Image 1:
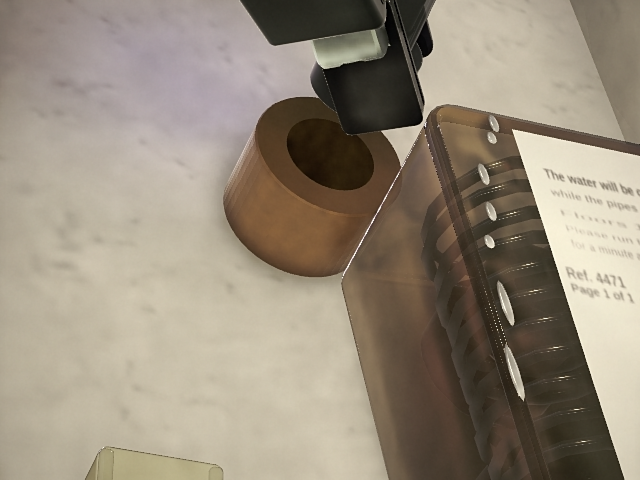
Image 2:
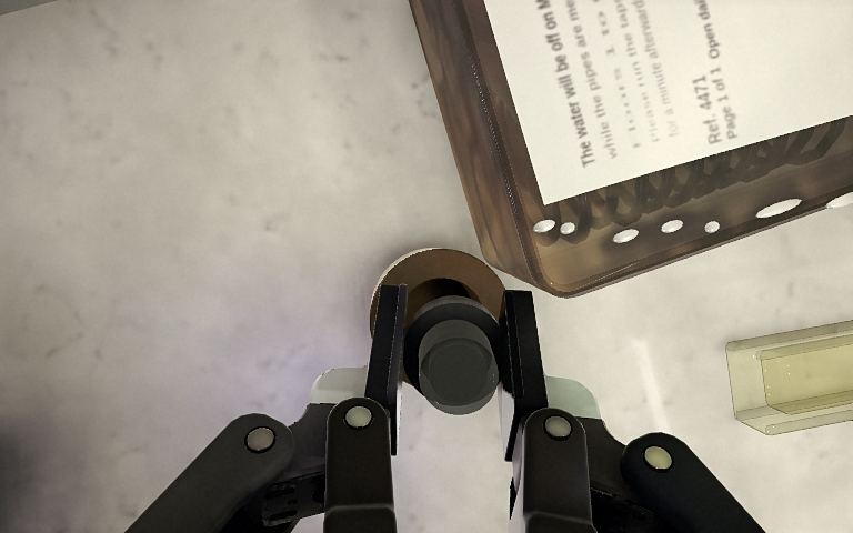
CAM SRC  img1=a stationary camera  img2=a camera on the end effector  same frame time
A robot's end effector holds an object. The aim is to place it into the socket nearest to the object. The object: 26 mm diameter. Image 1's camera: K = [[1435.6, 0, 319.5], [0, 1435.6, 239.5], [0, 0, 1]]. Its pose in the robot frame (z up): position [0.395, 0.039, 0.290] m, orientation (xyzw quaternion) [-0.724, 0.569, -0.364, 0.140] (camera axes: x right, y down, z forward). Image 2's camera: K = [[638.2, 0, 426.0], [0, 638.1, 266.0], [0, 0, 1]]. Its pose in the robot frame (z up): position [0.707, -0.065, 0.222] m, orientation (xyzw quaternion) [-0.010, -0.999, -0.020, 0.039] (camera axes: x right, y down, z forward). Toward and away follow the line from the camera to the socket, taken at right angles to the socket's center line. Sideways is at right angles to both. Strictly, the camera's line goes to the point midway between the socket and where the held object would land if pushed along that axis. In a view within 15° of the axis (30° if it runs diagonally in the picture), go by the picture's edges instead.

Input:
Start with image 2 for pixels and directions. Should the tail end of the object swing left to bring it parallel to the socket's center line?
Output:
No
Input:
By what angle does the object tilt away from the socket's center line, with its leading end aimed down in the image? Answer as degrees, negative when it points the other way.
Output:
-1
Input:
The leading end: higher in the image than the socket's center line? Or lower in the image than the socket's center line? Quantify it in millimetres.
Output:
3 mm lower
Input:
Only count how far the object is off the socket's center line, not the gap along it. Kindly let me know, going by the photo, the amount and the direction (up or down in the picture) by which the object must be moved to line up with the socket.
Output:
Up, 3 mm
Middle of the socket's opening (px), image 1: (330, 153)
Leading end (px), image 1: (354, 92)
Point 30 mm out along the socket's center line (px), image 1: (373, 79)
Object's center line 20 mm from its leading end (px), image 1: (382, 33)
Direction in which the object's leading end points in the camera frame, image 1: [-0.35, 0.69, 0.63]
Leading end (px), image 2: (453, 342)
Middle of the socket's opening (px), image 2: (441, 320)
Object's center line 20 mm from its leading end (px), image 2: (455, 357)
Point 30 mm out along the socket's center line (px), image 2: (453, 334)
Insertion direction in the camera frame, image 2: [-0.08, -0.04, 1.00]
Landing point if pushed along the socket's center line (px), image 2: (443, 330)
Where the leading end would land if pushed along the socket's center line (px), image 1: (320, 151)
